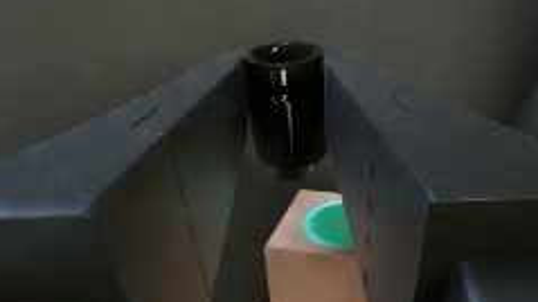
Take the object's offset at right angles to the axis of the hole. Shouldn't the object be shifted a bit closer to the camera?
No

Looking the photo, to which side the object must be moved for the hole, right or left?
Right
